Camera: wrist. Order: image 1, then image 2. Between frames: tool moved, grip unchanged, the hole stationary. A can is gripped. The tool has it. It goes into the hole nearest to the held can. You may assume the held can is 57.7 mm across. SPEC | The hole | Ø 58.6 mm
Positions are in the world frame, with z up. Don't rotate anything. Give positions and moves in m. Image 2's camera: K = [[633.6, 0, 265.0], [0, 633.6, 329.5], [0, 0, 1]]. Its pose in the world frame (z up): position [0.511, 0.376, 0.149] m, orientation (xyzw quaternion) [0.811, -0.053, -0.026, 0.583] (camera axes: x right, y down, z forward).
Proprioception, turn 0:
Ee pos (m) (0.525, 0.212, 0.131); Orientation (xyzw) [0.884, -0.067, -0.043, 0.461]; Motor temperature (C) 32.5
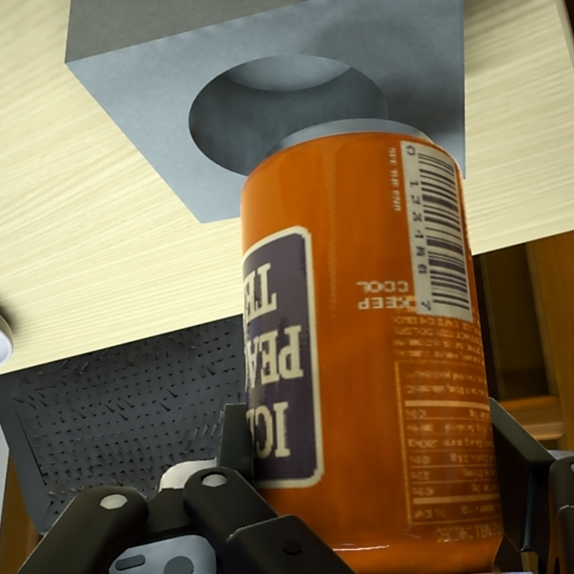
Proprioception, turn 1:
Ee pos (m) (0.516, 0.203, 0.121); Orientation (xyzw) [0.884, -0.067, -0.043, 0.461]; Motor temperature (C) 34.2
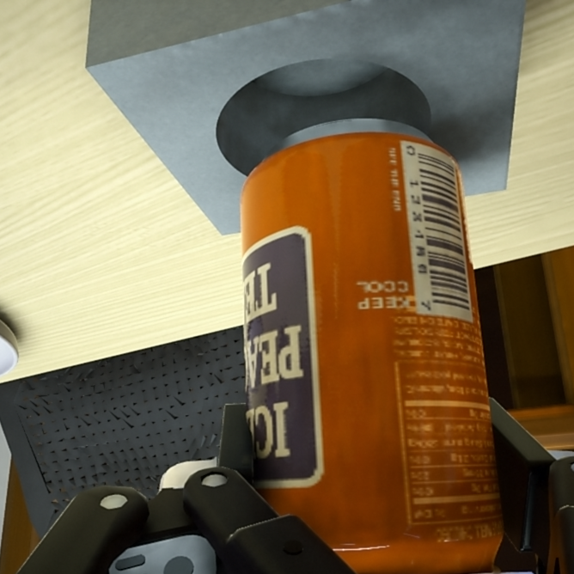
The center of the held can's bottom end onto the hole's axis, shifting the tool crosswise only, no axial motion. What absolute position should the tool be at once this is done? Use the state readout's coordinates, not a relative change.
(0.510, 0.202, 0.121)
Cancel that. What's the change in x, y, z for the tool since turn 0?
(-0.009, -0.009, -0.010)
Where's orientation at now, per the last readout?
[0.884, -0.067, -0.043, 0.461]
